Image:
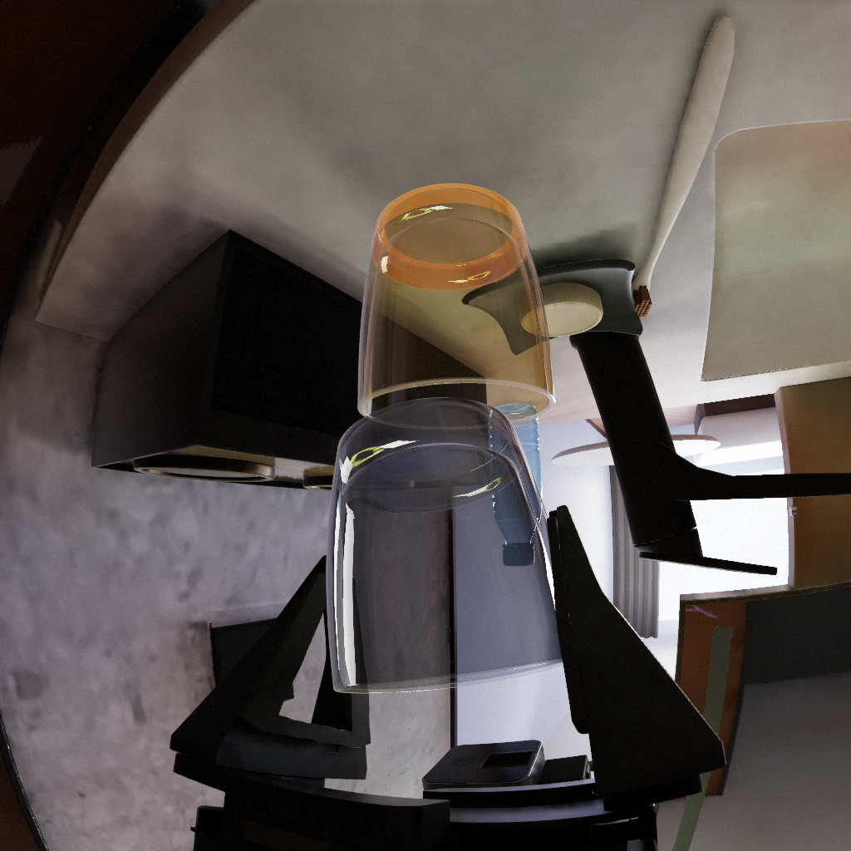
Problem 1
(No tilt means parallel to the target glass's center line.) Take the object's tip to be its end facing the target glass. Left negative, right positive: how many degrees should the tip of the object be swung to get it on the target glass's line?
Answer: 6.2°
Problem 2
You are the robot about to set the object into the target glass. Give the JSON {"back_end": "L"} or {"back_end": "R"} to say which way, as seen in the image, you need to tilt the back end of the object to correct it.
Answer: {"back_end": "L"}
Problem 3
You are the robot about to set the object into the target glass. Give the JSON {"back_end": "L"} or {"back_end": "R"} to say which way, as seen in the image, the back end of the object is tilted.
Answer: {"back_end": "R"}
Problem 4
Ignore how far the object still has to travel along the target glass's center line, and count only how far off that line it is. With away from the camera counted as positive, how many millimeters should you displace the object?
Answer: 3.0 mm
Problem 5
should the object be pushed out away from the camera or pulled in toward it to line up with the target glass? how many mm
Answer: pushed out away from the camera, 3.0 mm
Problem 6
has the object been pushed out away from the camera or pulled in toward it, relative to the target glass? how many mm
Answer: pulled in toward the camera, 3.0 mm
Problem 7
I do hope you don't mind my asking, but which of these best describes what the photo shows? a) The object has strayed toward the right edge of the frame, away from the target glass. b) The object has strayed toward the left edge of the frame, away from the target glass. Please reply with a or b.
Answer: b
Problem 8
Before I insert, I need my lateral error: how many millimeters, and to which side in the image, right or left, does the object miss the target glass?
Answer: 11.1 mm, left
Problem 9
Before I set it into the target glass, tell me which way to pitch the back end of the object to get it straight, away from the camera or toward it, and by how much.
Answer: Away from the camera by 19.9°
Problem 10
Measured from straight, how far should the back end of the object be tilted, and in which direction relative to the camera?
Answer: 19.9°, away from the camera
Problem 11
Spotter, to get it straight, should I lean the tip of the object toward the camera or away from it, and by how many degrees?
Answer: Toward the camera, 19.9°
